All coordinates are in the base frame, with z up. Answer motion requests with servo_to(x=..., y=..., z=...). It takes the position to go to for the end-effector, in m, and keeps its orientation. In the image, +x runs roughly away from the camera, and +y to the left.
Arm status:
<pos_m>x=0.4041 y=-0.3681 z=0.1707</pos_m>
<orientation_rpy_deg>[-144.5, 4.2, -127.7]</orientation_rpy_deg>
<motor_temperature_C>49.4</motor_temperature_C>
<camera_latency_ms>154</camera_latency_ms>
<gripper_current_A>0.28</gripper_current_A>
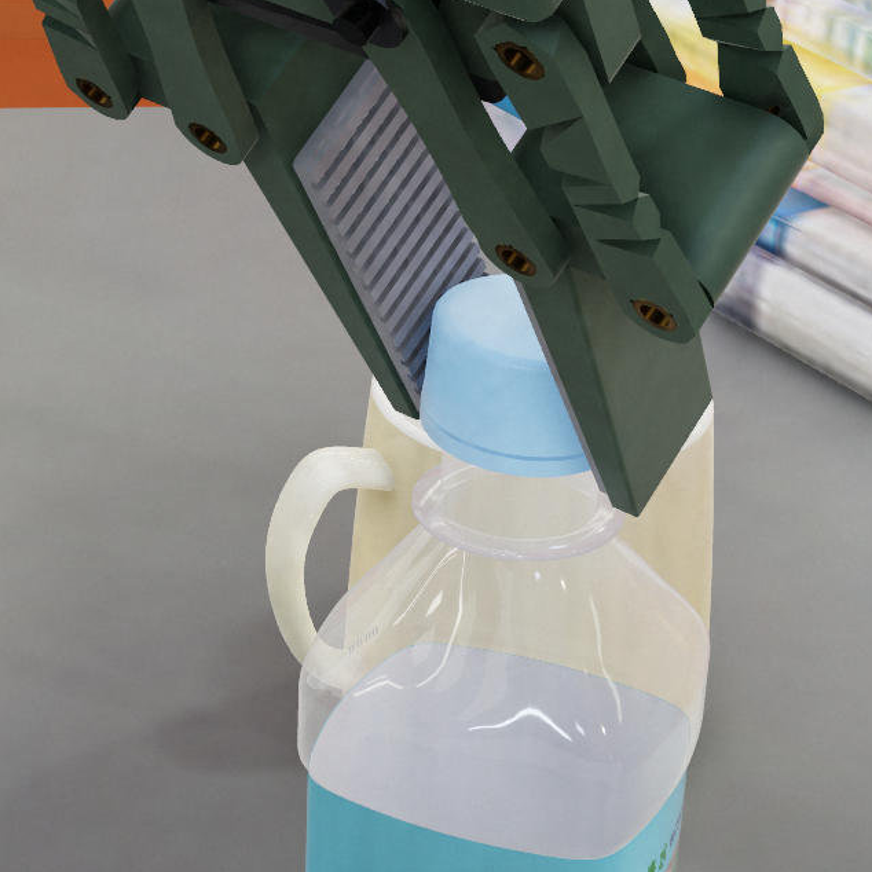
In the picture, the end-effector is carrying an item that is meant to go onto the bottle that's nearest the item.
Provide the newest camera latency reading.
154 ms

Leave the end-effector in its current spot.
servo_to(x=0.4041, y=-0.3681, z=0.1707)
